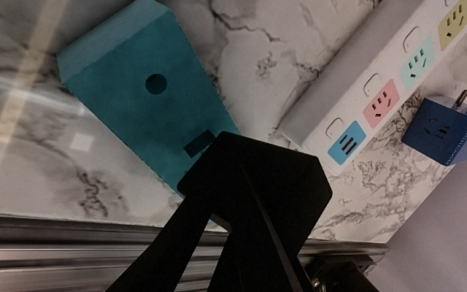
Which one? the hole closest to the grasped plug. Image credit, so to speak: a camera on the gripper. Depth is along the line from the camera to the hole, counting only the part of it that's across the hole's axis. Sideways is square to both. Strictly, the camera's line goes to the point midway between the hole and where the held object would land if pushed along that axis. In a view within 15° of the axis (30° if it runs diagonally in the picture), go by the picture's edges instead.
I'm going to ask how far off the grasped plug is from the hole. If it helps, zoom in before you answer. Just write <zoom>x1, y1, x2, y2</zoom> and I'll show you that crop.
<zoom>140, 100, 240, 200</zoom>
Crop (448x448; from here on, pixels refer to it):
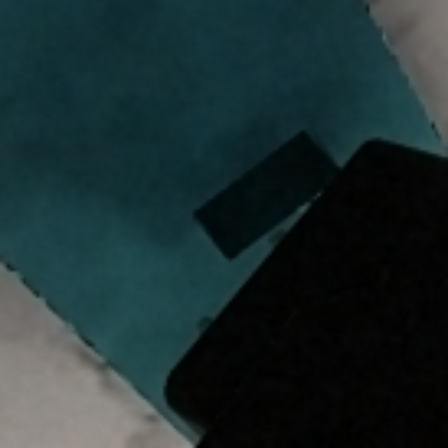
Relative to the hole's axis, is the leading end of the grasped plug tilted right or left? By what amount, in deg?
Left, 18°
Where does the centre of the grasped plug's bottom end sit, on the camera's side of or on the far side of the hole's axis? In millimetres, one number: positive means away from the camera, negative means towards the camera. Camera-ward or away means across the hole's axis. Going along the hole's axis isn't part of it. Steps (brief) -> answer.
Leading end at (243, 287), hole at (269, 194)
Gap along the axis ≈ 8.3 mm
Pushed straight in, it lands at (215, 247)
Its miss has a component of 10.6 px away from the camera
Scale that way ≈ 6.45 px/mm
Offset = 10.6 / 6.45 = 1.6 mm
So: 1.6
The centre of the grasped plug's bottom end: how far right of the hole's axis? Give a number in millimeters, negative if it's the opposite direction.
-8.8
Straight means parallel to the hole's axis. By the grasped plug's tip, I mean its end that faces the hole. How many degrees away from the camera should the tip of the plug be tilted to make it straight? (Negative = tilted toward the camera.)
-8°
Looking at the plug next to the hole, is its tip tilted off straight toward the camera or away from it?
Its tip is tilted off away from the camera.
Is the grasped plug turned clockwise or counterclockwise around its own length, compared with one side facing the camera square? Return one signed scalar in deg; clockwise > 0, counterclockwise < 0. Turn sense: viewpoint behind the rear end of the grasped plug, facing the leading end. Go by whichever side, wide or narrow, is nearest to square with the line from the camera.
19
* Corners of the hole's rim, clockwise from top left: (190, 215), (310, 124), (343, 174), (229, 261)
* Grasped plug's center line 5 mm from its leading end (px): (269, 299)
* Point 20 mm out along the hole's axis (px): (346, 289)
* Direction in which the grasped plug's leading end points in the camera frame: [-0.67, -0.22, 0.71]
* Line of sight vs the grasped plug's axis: 39°
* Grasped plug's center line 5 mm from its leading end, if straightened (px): (261, 312)
